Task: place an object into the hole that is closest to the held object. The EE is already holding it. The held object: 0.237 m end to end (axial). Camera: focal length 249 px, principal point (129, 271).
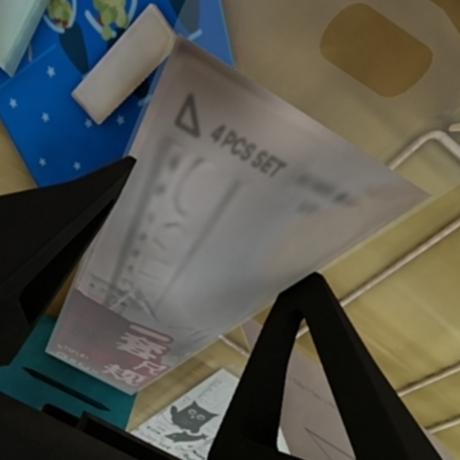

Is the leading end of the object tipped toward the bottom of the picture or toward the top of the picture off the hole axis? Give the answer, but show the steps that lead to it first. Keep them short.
Leading end at (88, 373)
50 mm back along its center line: (106, 352)
If it were straight, that would be at (103, 358)
The difference has a component of 6.3 px toward the top of the picture
At about 1.42 px/mm, that's 6.3 / 1.42 = 4.4 mm
Its rear end leans asin(4.4 / 50) = 5° that way, so its leading end points toward the bottom of the picture
Final answer: Down
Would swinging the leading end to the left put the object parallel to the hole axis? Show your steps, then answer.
Leading end at (88, 373)
50 mm back along its center line: (106, 352)
If it were straight, that would be at (103, 358)
The difference has a component of 2.8 px to the right
At about 1.36 px/mm, that's 2.8 / 1.36 = 2.1 mm
Its rear end leans asin(2.1 / 50) = 2° that way, so its leading end points to the left
Final answer: No
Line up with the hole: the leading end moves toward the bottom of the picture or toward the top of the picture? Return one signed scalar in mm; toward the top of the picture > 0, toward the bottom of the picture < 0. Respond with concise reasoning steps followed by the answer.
Leading end at (88, 373), hole at (66, 389)
Gap along the axis ≈ 9.8 mm
Pushed straight in, it lands at (86, 376)
Its miss has a component of 14.6 px toward the top of the picture
Scale that way ≈ 1.24 px/mm
Offset = 14.6 / 1.24 = 11.8 mm
Final answer: -11.8
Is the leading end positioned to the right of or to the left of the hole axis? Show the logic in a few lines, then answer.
Leading end at (88, 373), hole at (66, 389)
Gap along the axis ≈ 9.8 mm
Pushed straight in, it lands at (86, 376)
Its miss has a component of 18.1 px to the right
Scale that way ≈ 1.15 px/mm
Offset = 18.1 / 1.15 = 15.7 mm
Final answer: Right
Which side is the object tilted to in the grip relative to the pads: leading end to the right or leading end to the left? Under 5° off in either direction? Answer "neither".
neither
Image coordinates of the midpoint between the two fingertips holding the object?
(218, 226)
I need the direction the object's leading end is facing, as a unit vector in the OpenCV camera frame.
[-0.38, 0.60, 0.71]
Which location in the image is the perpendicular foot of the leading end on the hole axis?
(68, 387)
